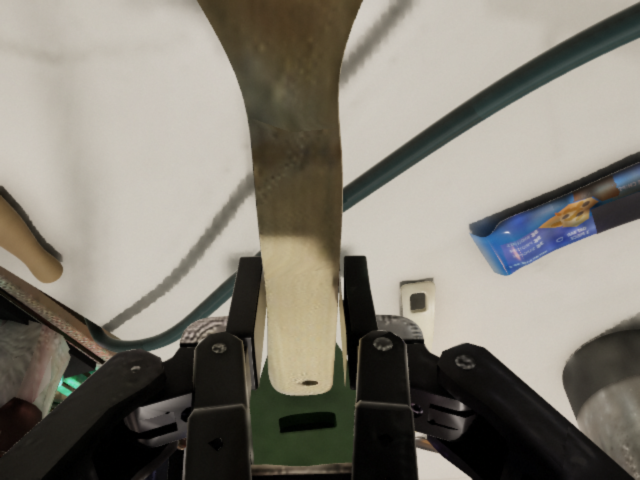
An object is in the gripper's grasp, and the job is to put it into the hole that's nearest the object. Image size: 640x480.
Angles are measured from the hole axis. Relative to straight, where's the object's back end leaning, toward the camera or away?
It's leaning toward the camera.

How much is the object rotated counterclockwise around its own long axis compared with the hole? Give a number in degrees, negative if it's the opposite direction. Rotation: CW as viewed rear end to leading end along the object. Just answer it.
-5.0

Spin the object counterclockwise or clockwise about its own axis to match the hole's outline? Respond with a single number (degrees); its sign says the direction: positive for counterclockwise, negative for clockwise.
+5.0

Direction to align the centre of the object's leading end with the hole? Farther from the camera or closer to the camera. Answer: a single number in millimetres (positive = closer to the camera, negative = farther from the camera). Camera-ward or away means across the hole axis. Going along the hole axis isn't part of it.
+2

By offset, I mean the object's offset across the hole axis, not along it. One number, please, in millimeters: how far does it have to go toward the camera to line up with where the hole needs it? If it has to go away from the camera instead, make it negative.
+2 mm

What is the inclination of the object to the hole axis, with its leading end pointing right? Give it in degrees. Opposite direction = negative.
+0.6
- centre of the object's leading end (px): [302, 389]
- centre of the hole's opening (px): [307, 421]
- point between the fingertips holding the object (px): [301, 280]
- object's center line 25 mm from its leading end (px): [301, 371]
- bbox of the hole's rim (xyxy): [278, 411, 336, 432]
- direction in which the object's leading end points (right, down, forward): [-0.01, 0.56, 0.83]
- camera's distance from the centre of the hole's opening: 28.9 cm
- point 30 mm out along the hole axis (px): [307, 396]
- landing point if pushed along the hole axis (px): [303, 416]
